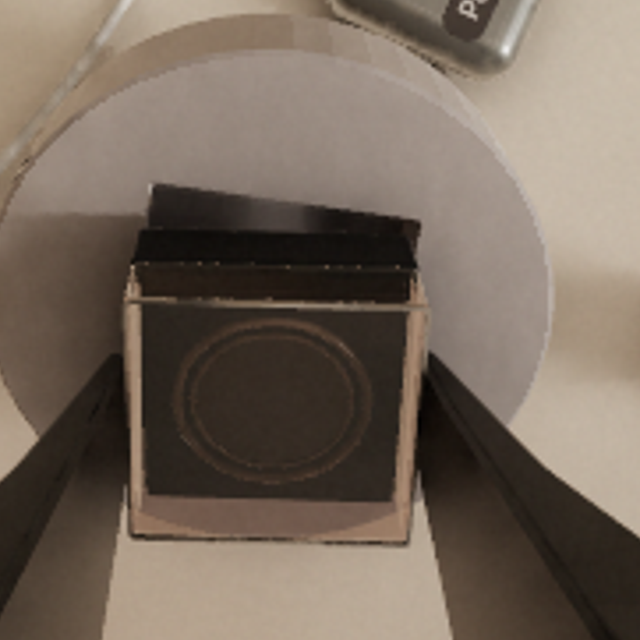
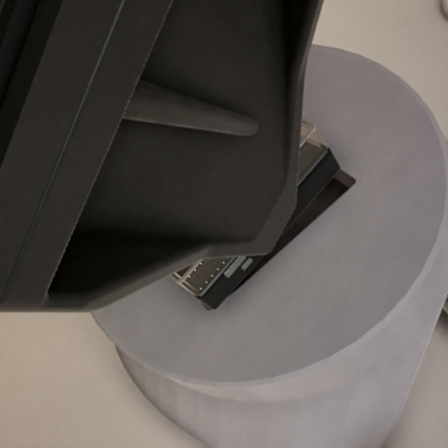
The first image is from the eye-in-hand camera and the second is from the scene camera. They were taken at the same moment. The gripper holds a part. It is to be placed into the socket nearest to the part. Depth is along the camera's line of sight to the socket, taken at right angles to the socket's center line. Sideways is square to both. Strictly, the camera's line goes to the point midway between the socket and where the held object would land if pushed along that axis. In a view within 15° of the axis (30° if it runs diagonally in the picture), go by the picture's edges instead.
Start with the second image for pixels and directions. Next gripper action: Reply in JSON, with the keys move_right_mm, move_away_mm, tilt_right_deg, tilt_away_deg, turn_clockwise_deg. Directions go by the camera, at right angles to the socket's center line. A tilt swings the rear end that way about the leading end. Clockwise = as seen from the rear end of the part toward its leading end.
{"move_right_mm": 2.0, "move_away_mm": 1.0, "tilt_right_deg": 0, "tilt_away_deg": 0, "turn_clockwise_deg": 8}

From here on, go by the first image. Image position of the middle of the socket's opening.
[266, 317]

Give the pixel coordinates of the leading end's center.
[270, 342]

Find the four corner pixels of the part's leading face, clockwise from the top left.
[138, 225], [409, 231], [392, 451], [142, 444]

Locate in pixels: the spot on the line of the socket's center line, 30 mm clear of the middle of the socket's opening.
[269, 467]

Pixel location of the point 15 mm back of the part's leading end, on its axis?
[272, 413]

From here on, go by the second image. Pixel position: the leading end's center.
[212, 196]

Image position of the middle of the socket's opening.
[221, 194]

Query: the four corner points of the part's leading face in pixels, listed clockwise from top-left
[208, 102], [343, 167], [215, 312], [110, 218]

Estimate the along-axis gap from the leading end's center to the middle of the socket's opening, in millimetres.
3.3 mm

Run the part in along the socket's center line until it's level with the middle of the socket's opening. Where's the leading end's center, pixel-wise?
[217, 202]

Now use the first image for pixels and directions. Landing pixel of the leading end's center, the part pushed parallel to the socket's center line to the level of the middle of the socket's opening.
[270, 328]
